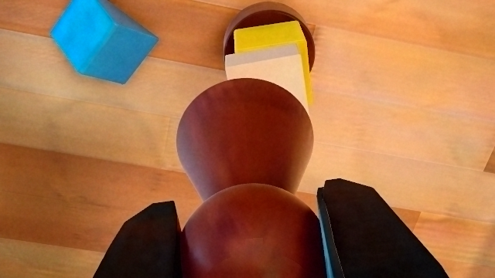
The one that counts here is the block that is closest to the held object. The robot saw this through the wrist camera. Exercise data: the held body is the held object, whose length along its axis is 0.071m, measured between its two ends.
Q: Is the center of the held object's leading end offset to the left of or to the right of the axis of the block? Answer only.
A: Left
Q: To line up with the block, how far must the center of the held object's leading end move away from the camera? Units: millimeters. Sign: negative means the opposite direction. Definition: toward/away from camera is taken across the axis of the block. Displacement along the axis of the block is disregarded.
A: 10.0
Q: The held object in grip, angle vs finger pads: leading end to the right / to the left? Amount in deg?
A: 1.1° left
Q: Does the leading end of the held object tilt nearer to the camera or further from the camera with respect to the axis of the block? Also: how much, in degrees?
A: 0.9° further
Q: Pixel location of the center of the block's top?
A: [268, 95]
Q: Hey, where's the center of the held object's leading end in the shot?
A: [245, 140]
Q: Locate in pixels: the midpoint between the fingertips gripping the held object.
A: [255, 236]
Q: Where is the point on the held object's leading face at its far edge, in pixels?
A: [252, 197]
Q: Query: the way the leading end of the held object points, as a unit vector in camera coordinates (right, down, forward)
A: [-0.04, -0.44, 0.89]
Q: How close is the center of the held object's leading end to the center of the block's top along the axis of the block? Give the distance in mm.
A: 53.1 mm
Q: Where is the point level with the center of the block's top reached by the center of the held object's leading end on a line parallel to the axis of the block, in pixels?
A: [240, 74]
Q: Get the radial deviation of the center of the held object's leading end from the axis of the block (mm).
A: 13.8
